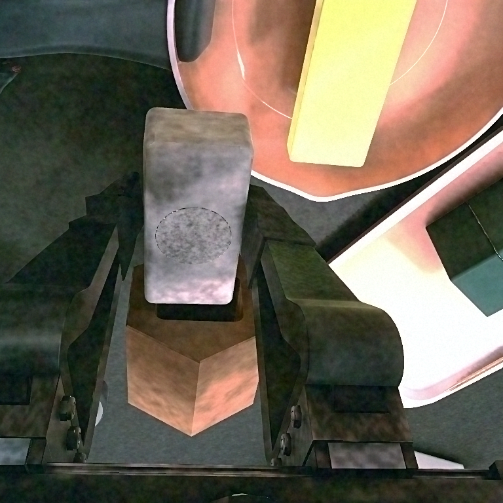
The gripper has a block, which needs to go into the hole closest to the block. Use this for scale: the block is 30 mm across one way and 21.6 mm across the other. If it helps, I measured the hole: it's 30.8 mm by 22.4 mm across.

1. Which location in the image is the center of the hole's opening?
(199, 296)
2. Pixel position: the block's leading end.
(188, 284)
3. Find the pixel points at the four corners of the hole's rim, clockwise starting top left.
(157, 272), (240, 276), (244, 322), (154, 319)
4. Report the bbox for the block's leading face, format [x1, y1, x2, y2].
[145, 263, 231, 307]
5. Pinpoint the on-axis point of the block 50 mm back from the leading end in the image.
(196, 167)
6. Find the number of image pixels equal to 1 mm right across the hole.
2.8
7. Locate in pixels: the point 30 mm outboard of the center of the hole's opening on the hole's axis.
(206, 233)
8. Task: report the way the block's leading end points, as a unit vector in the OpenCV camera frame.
[-0.12, 0.73, 0.67]
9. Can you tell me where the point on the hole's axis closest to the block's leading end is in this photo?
(200, 289)
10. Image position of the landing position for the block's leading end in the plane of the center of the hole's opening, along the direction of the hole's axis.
(187, 292)
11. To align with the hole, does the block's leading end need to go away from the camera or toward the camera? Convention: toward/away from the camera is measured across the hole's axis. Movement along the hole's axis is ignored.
toward
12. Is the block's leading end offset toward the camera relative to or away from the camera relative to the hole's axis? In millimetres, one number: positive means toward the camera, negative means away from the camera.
-2
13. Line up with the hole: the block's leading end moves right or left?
right
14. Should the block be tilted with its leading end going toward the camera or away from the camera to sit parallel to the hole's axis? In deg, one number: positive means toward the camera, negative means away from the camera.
0
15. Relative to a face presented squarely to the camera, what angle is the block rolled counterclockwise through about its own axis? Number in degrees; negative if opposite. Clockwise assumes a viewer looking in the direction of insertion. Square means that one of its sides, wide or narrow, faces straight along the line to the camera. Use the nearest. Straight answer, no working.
3
